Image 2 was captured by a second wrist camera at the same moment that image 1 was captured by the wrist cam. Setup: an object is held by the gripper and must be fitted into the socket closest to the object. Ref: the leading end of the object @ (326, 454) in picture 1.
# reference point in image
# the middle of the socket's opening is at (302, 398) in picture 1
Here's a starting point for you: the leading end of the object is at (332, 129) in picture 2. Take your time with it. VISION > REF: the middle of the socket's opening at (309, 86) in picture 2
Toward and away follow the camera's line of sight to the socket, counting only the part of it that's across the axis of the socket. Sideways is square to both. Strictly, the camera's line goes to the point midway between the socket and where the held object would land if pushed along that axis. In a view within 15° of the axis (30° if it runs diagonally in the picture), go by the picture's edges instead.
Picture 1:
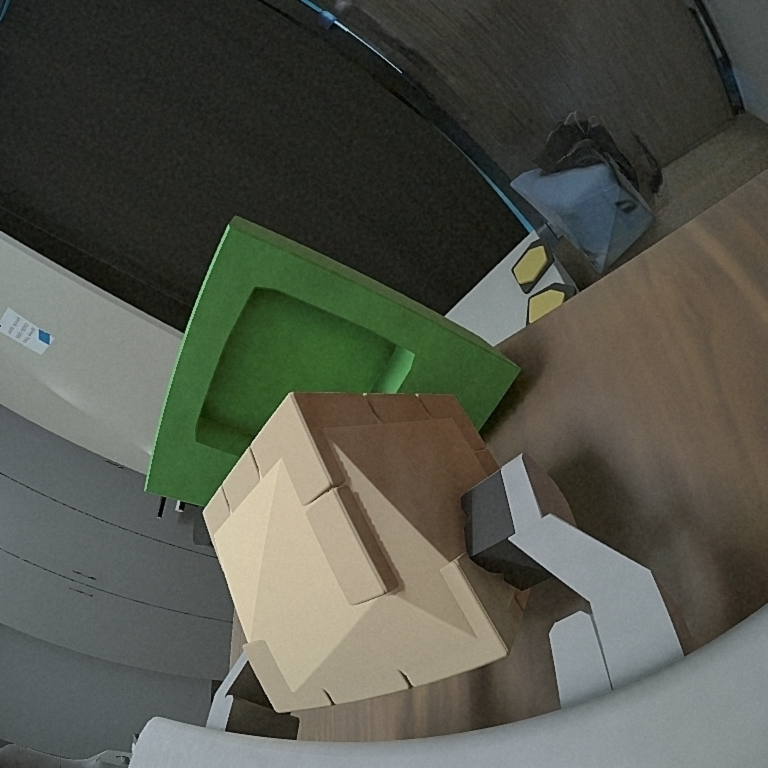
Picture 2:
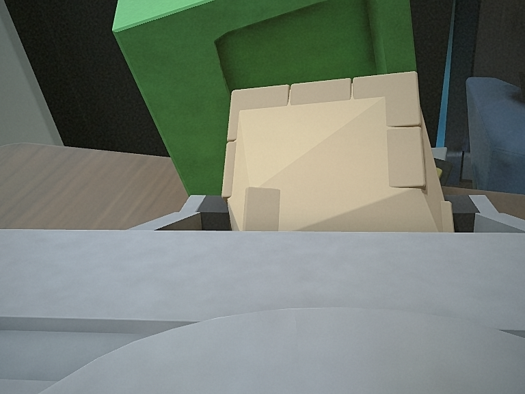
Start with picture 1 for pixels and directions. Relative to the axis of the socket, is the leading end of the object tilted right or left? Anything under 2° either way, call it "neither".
Left

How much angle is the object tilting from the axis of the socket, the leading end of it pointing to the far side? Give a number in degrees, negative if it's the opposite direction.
-29

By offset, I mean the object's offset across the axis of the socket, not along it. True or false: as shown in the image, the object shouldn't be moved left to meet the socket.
False

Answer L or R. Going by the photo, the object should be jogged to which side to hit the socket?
L

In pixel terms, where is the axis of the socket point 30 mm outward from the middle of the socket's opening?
(318, 458)

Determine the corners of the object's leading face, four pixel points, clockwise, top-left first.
(289, 389), (453, 392), (345, 484), (201, 511)

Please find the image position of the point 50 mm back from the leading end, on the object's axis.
(416, 628)

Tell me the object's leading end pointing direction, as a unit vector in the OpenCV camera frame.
[-0.45, -0.79, 0.42]

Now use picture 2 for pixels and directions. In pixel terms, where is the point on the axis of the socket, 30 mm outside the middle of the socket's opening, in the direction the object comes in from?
(327, 126)

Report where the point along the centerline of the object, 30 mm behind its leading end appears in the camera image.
(332, 211)

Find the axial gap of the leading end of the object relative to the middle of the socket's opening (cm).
2.95 cm

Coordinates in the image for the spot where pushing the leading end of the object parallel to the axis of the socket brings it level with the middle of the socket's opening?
(313, 90)

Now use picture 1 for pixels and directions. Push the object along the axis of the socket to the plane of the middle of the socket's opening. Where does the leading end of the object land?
(309, 396)

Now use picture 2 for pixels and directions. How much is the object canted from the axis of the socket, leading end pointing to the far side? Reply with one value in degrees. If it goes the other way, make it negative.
-21
